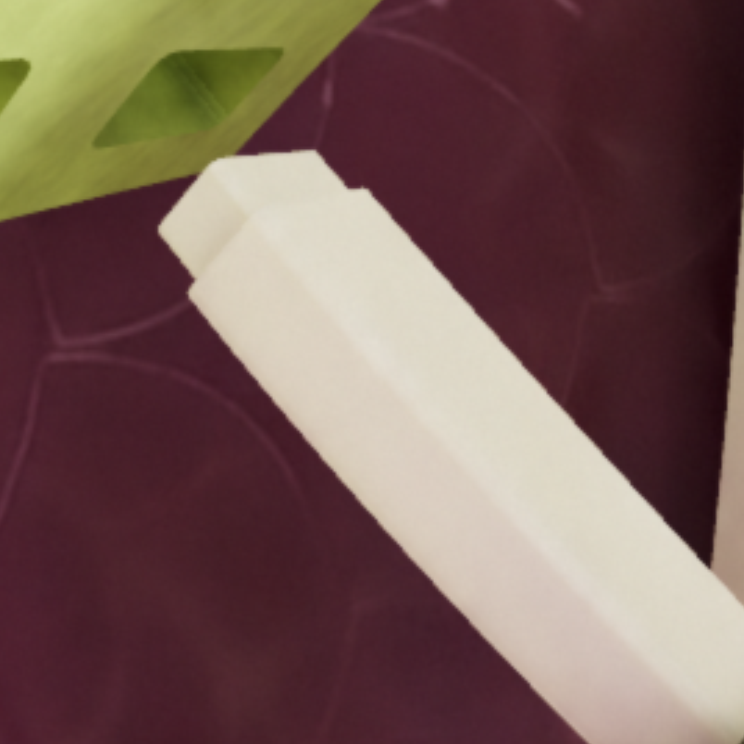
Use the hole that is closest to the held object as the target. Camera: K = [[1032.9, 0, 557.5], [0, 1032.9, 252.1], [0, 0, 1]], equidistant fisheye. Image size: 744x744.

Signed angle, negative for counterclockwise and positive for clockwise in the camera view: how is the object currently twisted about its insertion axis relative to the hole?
2°

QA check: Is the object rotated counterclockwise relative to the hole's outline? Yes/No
No

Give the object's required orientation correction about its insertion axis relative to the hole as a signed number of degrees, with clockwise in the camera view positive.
-2°

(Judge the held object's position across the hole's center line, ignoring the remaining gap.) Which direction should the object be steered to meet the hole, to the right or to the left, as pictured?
It should be steered to the right.

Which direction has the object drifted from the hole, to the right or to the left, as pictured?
It has drifted to the left.

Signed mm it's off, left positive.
3.4 mm

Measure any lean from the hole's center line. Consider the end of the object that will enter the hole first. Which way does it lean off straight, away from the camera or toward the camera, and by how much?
Away from the camera, 4°
